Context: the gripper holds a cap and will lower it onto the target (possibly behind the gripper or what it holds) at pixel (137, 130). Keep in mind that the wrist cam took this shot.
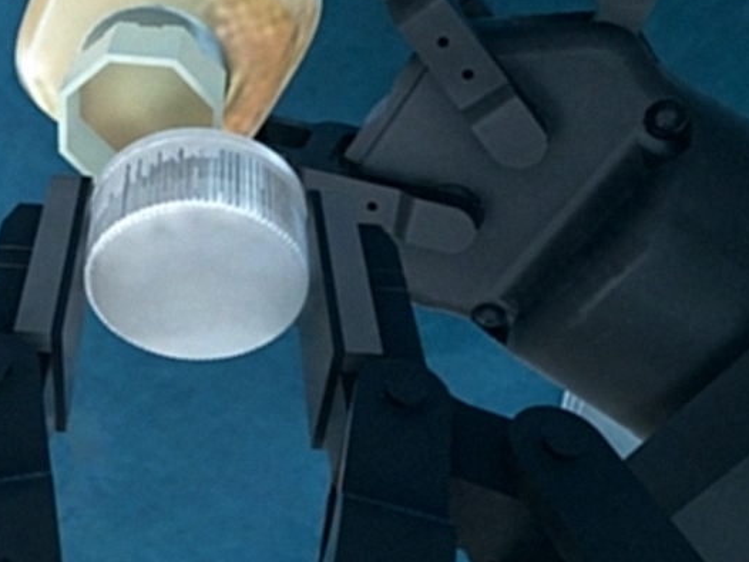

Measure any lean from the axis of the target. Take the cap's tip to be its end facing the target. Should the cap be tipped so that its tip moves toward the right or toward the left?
Its tip should move toward the right.
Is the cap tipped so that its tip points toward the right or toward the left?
Its tip points toward the left.
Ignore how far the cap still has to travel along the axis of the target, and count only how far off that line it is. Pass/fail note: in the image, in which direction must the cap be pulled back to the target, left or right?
Left
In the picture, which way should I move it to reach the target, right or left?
left
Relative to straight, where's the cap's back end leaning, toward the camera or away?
It's leaning away from the camera.
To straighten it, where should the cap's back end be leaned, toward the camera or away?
It should be leaned toward the camera.
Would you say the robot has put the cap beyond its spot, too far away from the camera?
Yes
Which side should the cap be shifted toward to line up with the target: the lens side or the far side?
the lens side
